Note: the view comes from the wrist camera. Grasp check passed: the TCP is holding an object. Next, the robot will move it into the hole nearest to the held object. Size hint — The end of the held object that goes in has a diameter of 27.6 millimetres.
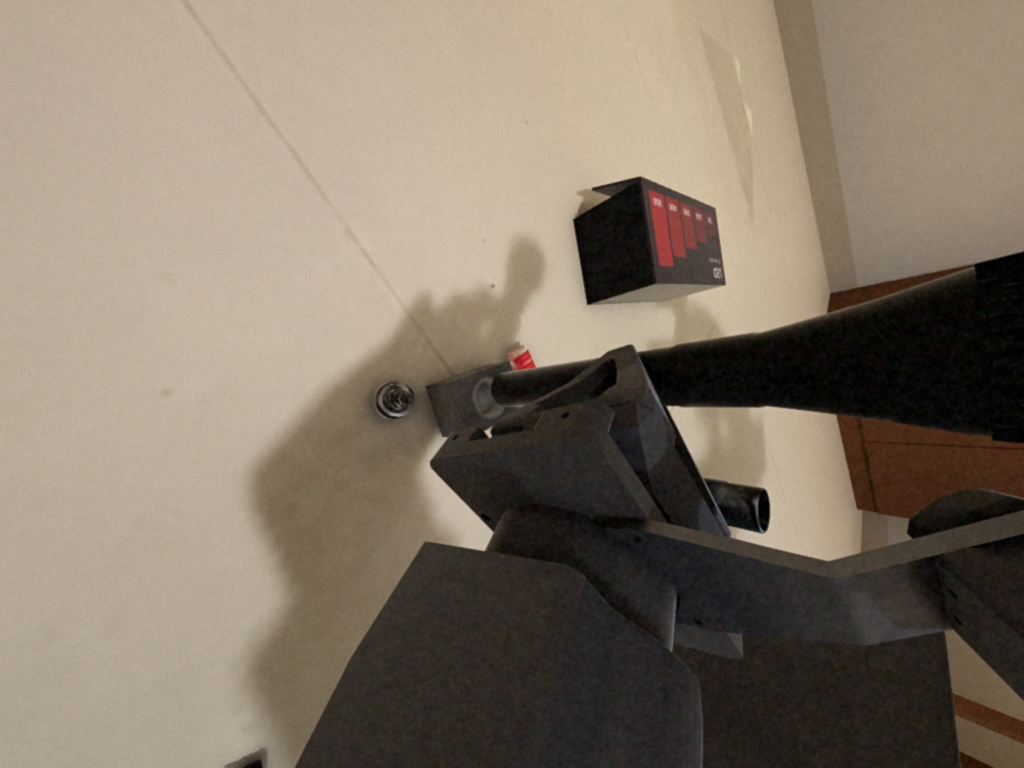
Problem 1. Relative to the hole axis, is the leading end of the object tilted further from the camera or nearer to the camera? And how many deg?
Further, 4°
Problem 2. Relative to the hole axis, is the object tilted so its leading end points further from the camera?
Yes
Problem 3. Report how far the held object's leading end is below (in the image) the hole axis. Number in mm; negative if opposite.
-5.9
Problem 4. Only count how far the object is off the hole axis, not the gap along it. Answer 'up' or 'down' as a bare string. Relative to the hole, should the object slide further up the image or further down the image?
down
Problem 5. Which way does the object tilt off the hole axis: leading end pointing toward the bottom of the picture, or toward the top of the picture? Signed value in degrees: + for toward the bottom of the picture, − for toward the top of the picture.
0
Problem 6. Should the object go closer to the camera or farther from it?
Closer
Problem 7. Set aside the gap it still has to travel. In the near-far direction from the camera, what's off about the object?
It's too far from the camera.
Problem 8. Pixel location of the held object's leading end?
(505, 389)
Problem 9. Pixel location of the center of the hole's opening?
(490, 397)
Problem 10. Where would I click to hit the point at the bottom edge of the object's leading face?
(506, 406)
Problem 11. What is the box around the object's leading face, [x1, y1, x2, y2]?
[490, 372, 518, 406]
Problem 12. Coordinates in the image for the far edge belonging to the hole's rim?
(505, 396)
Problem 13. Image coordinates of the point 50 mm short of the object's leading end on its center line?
(546, 386)
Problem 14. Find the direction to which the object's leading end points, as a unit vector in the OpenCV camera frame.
[-0.58, 0.06, 0.81]
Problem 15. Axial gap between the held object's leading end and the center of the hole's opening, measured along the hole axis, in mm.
3.8 mm
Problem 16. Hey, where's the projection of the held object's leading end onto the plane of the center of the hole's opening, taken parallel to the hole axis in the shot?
(502, 389)
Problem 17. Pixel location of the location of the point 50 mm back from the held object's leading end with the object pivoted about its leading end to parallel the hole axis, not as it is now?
(549, 385)
